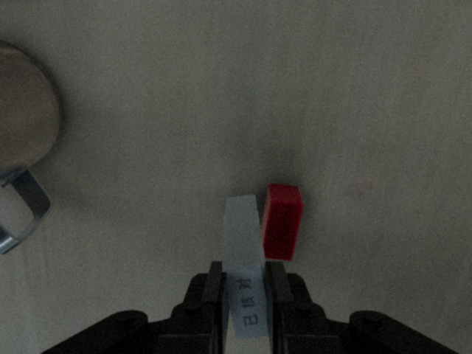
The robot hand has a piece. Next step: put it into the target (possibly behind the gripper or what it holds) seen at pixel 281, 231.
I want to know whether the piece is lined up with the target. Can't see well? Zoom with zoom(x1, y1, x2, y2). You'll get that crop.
zoom(120, 134, 340, 354)
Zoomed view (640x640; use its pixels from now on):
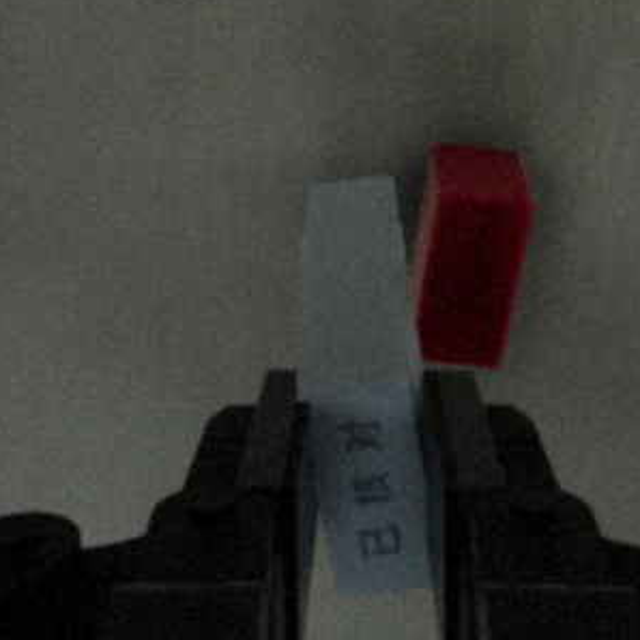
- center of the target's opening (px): x=470, y=284
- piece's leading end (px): x=364, y=265
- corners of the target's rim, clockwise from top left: x=443, y=196, x=529, y=206, x=495, y=366, x=414, y=357
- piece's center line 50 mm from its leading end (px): x=370, y=437
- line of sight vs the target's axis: 32°
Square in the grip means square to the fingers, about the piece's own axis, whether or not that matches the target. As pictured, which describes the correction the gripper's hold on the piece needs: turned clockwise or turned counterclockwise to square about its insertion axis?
It needs to be turned clockwise.
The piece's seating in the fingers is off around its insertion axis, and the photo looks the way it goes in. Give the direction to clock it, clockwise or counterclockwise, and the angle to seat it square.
clockwise, 8°
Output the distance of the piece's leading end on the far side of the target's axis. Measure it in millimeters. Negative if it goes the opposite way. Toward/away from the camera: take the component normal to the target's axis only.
-7.6
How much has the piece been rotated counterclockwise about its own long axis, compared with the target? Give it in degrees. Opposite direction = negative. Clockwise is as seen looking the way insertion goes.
16
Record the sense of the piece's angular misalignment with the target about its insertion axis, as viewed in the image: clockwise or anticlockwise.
anticlockwise
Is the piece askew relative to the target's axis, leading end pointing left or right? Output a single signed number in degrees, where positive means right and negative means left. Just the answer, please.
-1
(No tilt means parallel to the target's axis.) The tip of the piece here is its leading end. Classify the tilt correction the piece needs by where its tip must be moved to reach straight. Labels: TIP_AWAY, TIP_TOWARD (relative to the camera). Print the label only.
TIP_TOWARD
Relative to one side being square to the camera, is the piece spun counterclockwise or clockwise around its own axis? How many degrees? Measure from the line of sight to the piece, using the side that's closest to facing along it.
counterclockwise, 7°
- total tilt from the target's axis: 2°
